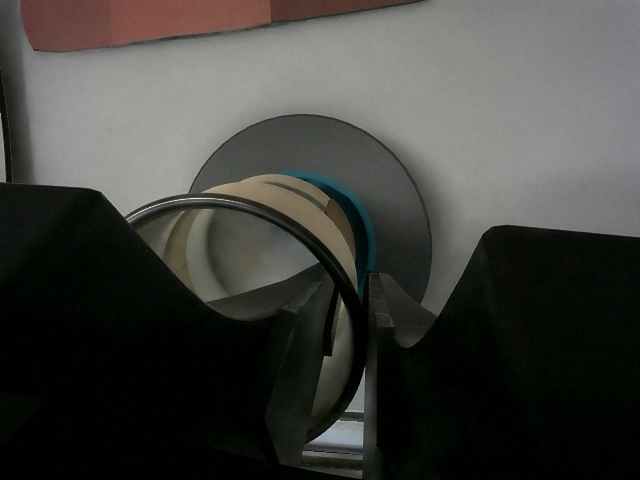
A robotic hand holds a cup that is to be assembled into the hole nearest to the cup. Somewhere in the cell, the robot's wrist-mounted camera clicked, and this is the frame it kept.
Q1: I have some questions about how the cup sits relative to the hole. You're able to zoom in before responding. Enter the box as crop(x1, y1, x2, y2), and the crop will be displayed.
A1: crop(170, 110, 420, 360)
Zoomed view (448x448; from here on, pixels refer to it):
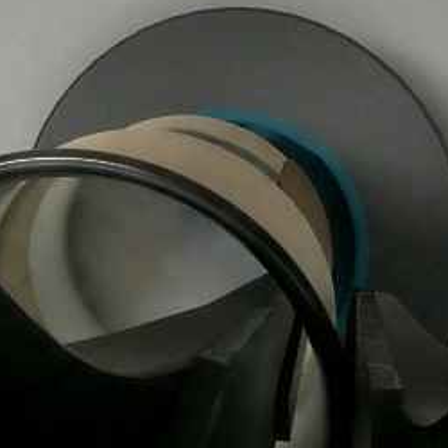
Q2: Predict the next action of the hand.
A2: Swing the cup's rear end 15 degrees up in the image and 5 degrees away from the camera, pivoting on its leading end. Move the cup 2.2 mm down in the image and 3.2 mm towards the camera. Then slide it straight in.
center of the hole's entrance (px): (223,248)
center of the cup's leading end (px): (193,246)
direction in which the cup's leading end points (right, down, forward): [0.11, -0.29, 0.95]
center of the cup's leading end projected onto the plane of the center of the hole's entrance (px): (210,243)
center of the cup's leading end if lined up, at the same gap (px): (207,252)
